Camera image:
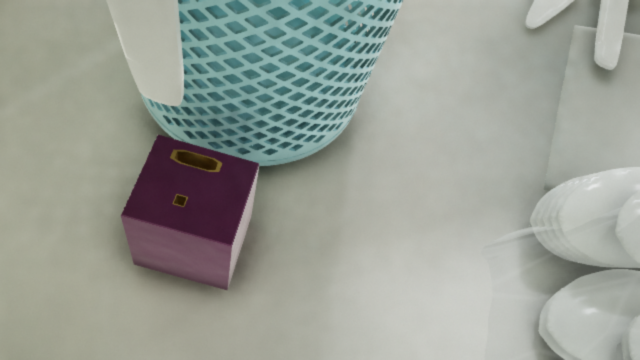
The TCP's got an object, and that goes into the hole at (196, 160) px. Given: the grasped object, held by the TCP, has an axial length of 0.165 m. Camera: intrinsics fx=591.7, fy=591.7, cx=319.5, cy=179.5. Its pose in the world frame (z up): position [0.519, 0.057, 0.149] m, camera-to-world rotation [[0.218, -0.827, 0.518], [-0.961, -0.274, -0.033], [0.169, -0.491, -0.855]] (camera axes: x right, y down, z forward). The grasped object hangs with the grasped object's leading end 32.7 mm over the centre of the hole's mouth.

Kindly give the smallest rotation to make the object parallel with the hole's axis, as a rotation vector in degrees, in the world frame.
[-1, 10, 0]

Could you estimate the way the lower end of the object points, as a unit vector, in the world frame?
[0.18, 0.01, -0.98]

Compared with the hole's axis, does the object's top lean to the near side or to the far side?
Near side

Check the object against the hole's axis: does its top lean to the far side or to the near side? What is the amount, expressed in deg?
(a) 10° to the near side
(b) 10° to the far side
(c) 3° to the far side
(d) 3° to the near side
a

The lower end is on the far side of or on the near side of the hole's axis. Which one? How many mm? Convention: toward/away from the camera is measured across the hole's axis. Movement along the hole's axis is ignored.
4 mm to the near side

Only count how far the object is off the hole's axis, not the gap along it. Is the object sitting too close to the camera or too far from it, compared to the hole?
Too close

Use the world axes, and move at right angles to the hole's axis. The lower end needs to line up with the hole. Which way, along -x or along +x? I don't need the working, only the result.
+x

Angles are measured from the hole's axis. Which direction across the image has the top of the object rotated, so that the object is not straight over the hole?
Left

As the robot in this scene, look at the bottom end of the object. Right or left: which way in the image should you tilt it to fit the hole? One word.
left

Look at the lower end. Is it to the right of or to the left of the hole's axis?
Left

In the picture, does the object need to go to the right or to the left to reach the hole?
It needs to go to the right.

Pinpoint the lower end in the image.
(163, 100)

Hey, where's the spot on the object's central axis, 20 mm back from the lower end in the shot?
(151, 51)

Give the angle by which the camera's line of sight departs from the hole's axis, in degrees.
31

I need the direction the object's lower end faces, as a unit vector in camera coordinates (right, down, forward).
[-0.14, 0.33, 0.93]

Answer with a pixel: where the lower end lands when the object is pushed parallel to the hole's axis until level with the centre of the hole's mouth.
(170, 173)
